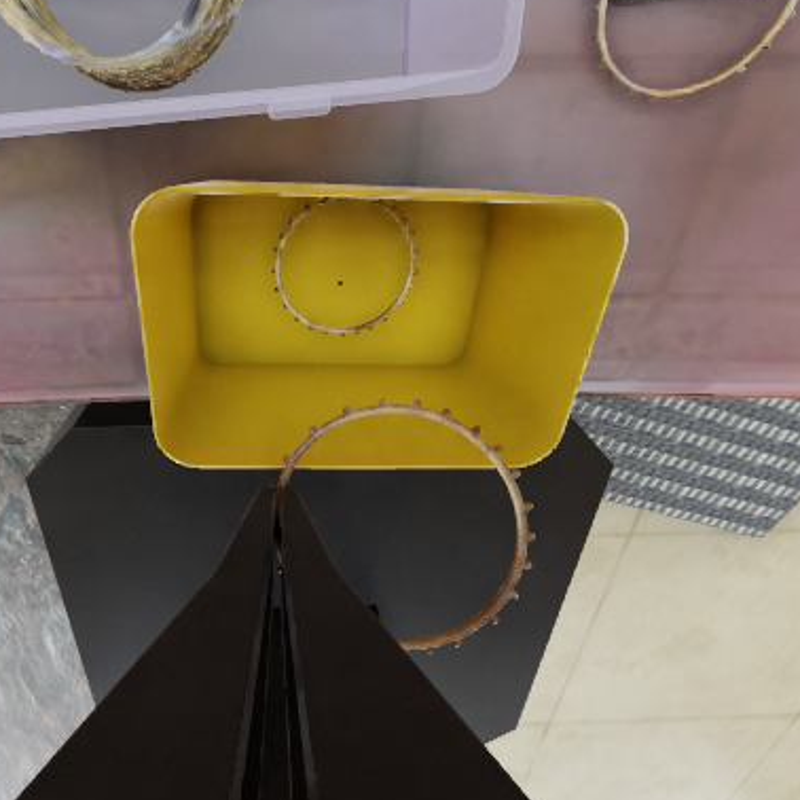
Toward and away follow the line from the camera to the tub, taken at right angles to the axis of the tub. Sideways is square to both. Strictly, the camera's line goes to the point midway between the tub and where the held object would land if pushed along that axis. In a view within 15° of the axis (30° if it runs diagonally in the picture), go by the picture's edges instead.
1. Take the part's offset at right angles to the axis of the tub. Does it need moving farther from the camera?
No.
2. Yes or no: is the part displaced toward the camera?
No
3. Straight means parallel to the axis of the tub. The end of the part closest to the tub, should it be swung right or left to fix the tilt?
It should be swung left.
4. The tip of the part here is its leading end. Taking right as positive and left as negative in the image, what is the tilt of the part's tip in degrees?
2°
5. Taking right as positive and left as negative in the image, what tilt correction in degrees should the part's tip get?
-2°
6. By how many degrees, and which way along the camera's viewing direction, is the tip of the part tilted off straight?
27° away from the camera
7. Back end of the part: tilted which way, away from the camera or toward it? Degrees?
Toward the camera, 27°
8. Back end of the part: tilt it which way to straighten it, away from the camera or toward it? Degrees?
Away from the camera, 27°
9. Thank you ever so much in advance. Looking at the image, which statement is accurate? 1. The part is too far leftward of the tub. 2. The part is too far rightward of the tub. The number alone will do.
1
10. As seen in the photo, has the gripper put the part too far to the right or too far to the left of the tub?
It has put it too far to the left.
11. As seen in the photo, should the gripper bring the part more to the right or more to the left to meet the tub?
It should bring it more to the right.
